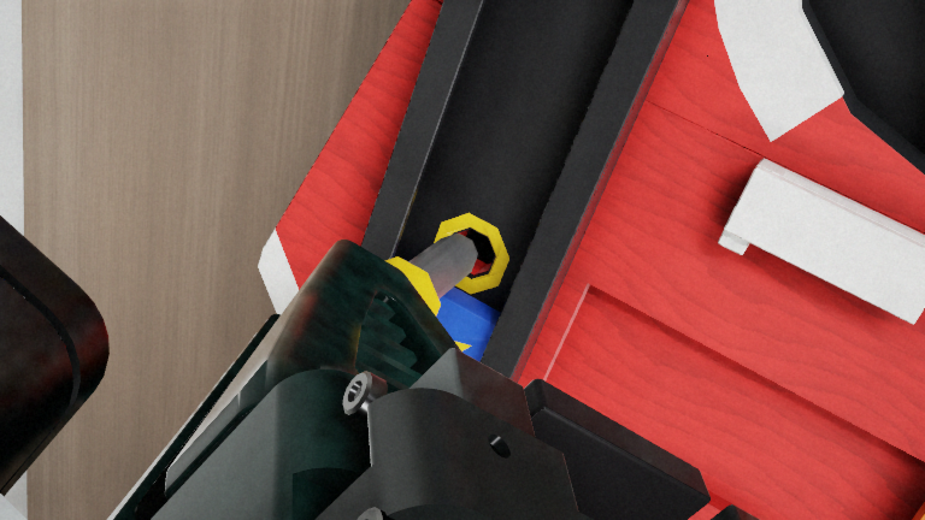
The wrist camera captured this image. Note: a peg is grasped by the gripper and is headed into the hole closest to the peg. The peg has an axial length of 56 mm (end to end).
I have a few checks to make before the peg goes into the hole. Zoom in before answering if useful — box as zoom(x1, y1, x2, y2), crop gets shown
zoom(380, 140, 540, 300)
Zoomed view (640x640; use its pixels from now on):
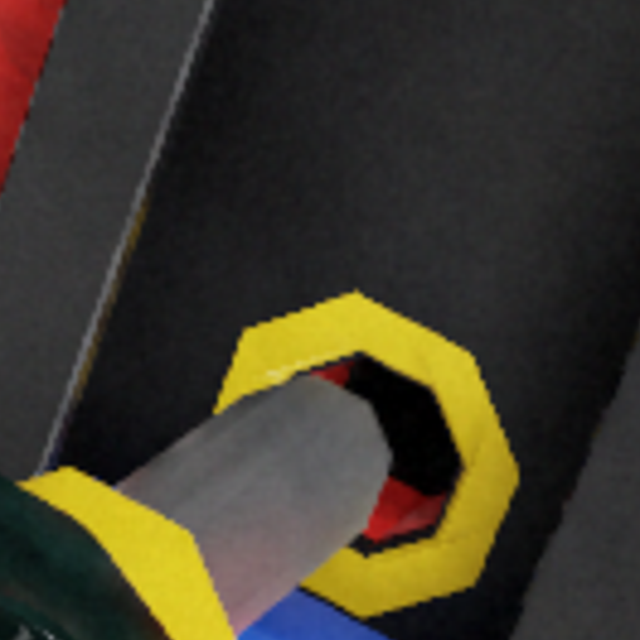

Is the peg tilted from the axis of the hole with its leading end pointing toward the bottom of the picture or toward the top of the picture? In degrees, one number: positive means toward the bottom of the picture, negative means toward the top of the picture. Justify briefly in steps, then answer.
Leading end at [326, 444]
20 mm back along its center line: [169, 565]
If it were straight, that would be at [163, 560]
The difference has a component of 4.4 px toward the bottom of the picture
At about 18.65 px/mm, that's 4.4 / 18.65 = 0.2 mm
Its back end leans asin(0.2 / 20) = 1° that way, so its leading end points toward the top of the picture
=> -1

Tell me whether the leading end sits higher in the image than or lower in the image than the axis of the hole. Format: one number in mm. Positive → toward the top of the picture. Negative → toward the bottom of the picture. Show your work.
Leading end at [326, 444], hole at [359, 457]
Gap along the axis ≈ 9.7 mm
Pushed straight in, it lands at [397, 393]
Its miss has a component of 68.6 px toward the top of the picture
Scale that way ≈ 16.76 px/mm
Offset = 68.6 / 16.76 = 4.1 mm
=> 4.1

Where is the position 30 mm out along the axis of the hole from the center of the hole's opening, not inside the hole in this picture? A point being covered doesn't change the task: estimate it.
[120, 631]

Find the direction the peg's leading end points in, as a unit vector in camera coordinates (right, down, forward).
[0.39, -0.31, 0.86]

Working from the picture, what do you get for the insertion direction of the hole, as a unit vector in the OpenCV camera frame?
[0.41, -0.30, 0.86]
